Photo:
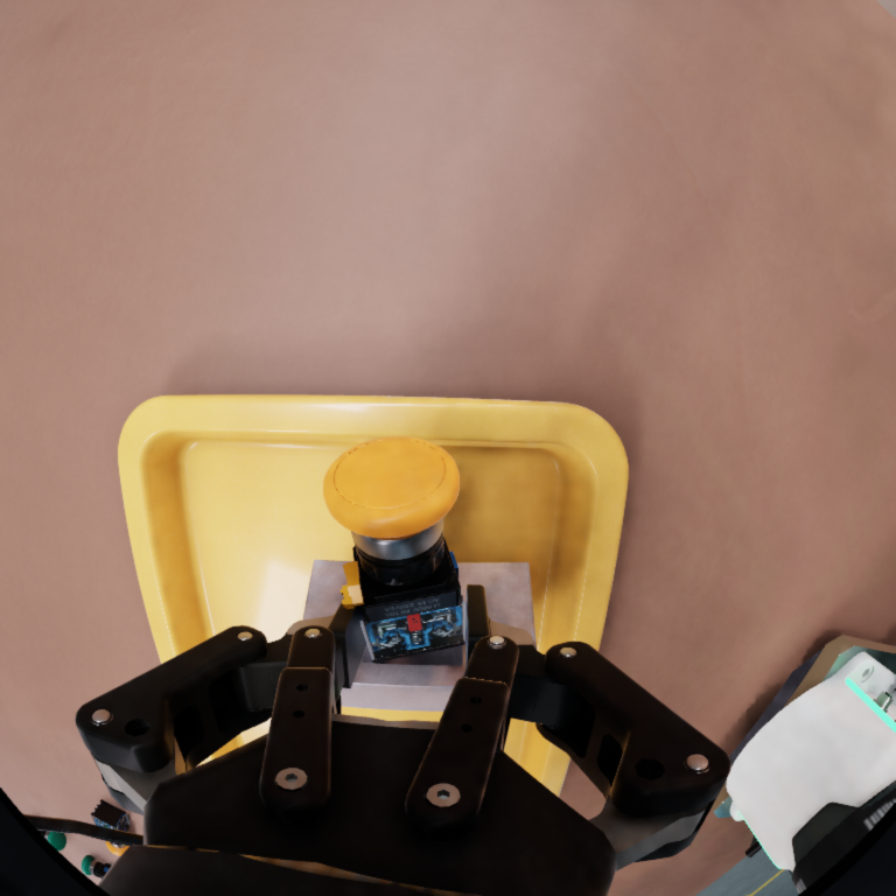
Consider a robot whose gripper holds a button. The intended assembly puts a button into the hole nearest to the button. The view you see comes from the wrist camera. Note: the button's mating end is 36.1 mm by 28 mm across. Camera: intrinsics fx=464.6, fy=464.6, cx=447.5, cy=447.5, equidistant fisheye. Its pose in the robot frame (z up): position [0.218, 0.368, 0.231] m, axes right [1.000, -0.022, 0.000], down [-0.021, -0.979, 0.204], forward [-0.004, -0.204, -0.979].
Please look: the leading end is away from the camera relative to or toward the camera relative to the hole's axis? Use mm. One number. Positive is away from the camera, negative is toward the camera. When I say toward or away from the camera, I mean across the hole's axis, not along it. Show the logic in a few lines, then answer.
Leading end at [413, 624], hole at [414, 628]
Gap along the axis ≈ 3.6 mm
Pushed straight in, it lands at [414, 628]
Its miss has a component of 0.8 px away from the camera
Scale that way ≈ 2.28 px/mm
Offset = 0.8 / 2.28 = 0.4 mm
Final answer: +0.4
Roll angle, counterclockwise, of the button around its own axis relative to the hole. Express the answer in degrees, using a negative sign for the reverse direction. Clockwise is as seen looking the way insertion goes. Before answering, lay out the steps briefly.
Across its leading end, its midline runs from [368, 633] to [458, 615]
Matched to the hole, that would run from [368, 623] to [459, 624]
So it's rolled about 14° counterclockwise
Final answer: +14
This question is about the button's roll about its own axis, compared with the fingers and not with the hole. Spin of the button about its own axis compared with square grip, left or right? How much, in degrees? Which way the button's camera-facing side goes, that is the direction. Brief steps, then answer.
Across its leading end, its midline runs from [368, 633] to [458, 615]
Square in the fingers, that would run from [368, 623] to [459, 625]
So it's rolled about 15° right
Final answer: right, 15°
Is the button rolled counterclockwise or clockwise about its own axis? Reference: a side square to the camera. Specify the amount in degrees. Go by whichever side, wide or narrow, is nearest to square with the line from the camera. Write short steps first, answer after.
Across its leading end, its midline runs from [368, 633] to [458, 615]
Square to the camera, that would run from [367, 631] to [458, 617]
So it's rolled about 3° counterclockwise
Final answer: counterclockwise, 3°
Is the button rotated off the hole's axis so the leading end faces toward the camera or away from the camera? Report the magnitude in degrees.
toward, 11°
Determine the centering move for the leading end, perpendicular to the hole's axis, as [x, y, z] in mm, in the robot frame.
[0.0, -0.2, 0.3]
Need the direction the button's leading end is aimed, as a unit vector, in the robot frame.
[0.02, -0.92, -0.40]
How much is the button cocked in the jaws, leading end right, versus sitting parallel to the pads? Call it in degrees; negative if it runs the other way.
+2
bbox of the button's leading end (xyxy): [364, 588, 467, 663]
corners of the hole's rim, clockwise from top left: [369, 593], [462, 595], [463, 665], [362, 662]
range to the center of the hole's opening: 18.9 cm
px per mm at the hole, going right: 2.5
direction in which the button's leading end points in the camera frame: [0.04, 0.82, 0.58]
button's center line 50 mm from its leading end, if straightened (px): [400, 562]
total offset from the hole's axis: 0.3 mm
